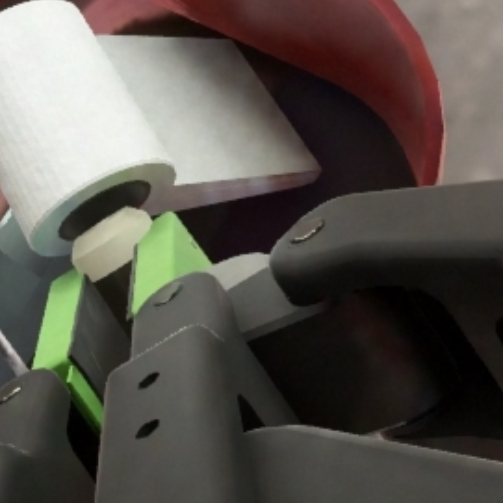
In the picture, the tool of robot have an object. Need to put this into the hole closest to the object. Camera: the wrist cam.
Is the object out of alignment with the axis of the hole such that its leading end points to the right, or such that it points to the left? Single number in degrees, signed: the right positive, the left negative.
-3.8

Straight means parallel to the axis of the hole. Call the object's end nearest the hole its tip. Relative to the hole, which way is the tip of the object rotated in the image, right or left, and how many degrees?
Left, 3.8 degrees

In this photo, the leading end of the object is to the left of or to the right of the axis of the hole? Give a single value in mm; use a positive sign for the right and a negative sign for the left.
-1.6

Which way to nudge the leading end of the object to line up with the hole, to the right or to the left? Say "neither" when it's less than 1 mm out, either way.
Right

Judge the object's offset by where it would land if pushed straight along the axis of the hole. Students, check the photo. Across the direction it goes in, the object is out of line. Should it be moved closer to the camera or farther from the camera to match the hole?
Farther

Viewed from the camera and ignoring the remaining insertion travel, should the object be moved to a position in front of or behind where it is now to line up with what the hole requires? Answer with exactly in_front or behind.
behind

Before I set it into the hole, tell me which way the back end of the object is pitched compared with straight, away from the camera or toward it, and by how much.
Away from the camera by 22.9°

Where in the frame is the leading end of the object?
(100,223)

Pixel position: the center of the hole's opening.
(105,211)

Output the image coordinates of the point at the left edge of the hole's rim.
(65,233)

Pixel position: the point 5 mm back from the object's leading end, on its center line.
(118,250)

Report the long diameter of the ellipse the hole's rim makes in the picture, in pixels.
90 px

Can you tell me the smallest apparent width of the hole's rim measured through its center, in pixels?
32 px

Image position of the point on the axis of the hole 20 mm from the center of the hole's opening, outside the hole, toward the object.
(165,320)

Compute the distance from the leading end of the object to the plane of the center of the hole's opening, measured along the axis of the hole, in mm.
2.4 mm

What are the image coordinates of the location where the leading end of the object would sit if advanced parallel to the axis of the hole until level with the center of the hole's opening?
(93,211)
